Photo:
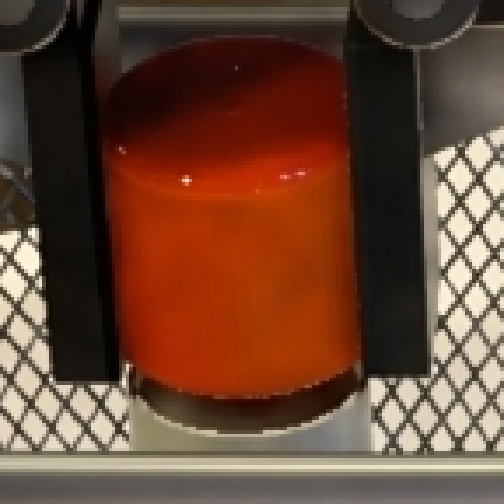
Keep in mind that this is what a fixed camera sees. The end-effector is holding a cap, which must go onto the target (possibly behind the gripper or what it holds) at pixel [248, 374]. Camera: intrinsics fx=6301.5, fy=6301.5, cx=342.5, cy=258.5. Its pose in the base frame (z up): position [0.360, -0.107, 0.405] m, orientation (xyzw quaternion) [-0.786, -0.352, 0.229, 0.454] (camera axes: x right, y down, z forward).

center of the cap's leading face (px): [250, 316]
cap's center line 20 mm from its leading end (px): [236, 145]
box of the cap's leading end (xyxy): [110, 236, 390, 400]
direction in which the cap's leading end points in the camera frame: [0.06, 0.82, 0.58]
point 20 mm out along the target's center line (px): [238, 191]
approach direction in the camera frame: [0.04, 0.87, 0.48]
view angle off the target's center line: 60.1°
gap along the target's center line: 4 mm
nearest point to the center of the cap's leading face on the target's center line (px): [246, 338]
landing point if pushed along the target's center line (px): [252, 352]
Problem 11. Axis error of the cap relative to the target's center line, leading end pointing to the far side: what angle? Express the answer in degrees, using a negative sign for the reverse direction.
+6.2
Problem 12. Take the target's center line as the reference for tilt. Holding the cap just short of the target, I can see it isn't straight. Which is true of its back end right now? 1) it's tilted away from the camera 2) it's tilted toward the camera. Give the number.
2
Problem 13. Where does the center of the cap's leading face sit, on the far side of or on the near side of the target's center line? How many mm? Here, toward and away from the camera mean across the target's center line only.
far side, 4 mm
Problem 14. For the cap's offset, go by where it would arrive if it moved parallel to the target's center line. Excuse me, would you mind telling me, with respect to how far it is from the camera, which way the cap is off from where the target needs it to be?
Too far from the camera
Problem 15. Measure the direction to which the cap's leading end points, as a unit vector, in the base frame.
[-0.07, 0.08, -0.99]
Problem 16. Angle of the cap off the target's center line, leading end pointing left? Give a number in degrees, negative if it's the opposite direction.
-1.2
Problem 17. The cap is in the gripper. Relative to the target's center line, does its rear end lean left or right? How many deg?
left, 1.2°
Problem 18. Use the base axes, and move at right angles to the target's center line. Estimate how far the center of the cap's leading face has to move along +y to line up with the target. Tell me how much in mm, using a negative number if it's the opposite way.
-3
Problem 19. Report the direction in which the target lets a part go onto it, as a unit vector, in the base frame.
[0.00, 0.00, -1.00]
